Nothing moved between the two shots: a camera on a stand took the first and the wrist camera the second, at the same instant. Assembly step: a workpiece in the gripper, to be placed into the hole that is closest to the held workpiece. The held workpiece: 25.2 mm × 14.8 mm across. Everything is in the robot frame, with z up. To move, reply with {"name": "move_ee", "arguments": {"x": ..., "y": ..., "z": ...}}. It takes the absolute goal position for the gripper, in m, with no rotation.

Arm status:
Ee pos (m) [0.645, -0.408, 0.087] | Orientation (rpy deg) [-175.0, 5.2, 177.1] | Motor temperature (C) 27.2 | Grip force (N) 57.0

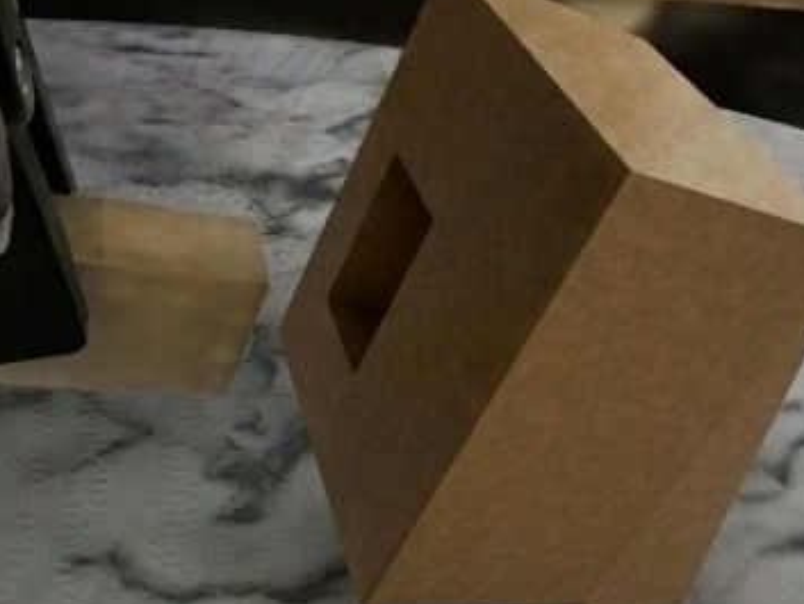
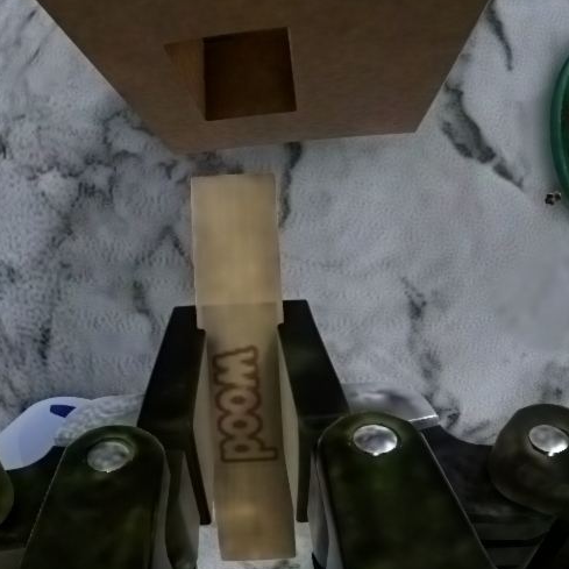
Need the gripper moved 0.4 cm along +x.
{"name": "move_ee", "arguments": {"x": 0.649, "y": -0.408, "z": 0.087}}
